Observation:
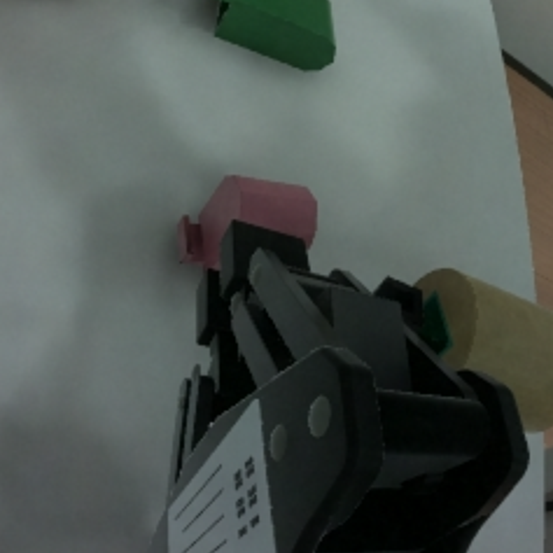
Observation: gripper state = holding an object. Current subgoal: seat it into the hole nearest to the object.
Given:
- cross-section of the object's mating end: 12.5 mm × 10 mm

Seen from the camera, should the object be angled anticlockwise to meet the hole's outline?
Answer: Yes

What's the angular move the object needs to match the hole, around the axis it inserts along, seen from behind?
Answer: 7 degrees counterclockwise

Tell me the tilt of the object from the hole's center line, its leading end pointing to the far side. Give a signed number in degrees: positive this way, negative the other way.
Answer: -8

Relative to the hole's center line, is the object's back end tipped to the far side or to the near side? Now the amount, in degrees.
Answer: Far side, 8 deg

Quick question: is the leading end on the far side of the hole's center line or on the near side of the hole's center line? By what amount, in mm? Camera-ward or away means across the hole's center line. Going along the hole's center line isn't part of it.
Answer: Far side, 5 mm

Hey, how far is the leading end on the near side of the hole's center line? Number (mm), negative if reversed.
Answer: -5
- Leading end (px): [413, 318]
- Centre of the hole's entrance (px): [424, 335]
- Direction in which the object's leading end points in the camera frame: [0.89, 0.41, 0.20]
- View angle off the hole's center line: 55 deg
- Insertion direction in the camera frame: [0.86, 0.39, 0.33]
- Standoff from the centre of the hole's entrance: 2 mm
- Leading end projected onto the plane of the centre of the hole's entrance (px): [419, 321]
